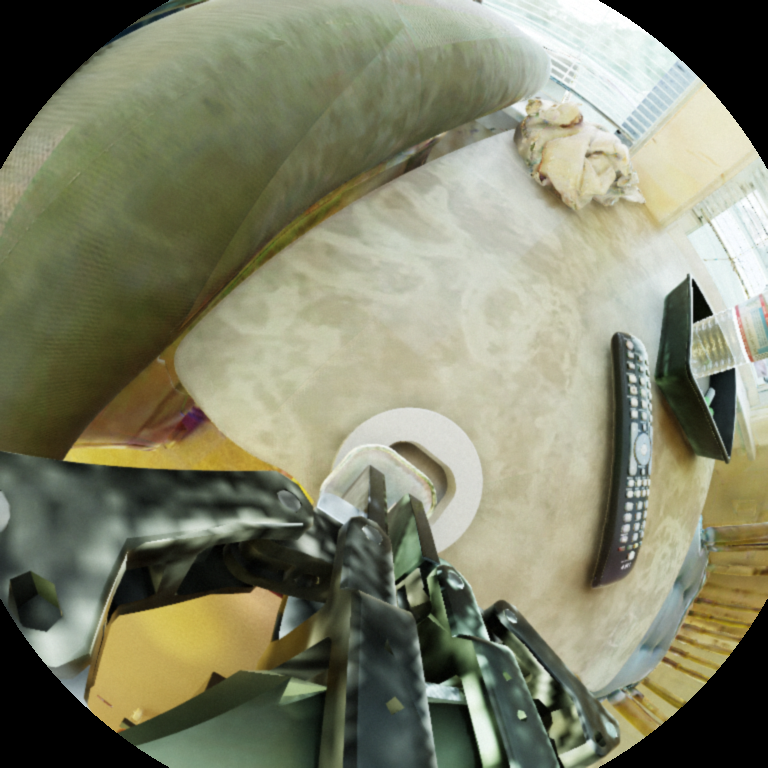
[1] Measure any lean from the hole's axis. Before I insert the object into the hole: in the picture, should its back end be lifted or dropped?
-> Lifted

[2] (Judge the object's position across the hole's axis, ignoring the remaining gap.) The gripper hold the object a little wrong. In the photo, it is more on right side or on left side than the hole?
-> Left side
